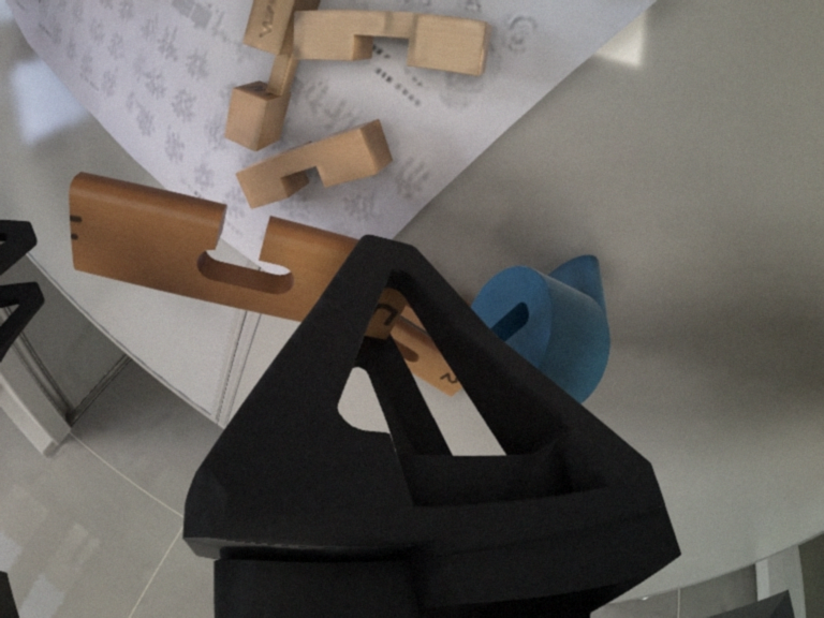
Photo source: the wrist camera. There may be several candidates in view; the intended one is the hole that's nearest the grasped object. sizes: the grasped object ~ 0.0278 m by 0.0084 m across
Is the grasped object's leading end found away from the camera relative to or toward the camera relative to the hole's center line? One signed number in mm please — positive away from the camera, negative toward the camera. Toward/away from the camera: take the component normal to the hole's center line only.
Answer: -4.8
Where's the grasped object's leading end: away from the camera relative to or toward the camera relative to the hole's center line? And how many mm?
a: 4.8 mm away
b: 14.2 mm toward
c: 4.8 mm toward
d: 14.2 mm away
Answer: c
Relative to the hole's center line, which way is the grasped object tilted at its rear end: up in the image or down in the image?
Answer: Down
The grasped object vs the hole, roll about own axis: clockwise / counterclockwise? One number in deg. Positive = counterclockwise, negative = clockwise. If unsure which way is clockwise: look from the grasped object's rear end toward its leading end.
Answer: +10.9
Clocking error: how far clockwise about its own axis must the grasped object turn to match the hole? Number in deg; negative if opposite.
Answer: +10.9
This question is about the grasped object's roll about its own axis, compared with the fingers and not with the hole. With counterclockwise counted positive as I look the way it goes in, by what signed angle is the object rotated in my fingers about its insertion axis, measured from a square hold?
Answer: 7.2°
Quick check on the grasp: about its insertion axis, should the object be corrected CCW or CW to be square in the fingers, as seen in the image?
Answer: CW
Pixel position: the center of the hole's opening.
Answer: (500, 332)
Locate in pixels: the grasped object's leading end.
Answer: (401, 299)
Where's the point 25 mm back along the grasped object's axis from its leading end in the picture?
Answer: (314, 279)
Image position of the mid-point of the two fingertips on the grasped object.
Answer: (373, 284)
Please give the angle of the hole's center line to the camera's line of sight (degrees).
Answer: 52.4
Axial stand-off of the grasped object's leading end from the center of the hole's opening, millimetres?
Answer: 40.2 mm
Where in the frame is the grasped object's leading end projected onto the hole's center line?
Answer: (394, 298)
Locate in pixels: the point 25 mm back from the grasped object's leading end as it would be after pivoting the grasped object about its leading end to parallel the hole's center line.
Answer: (316, 272)
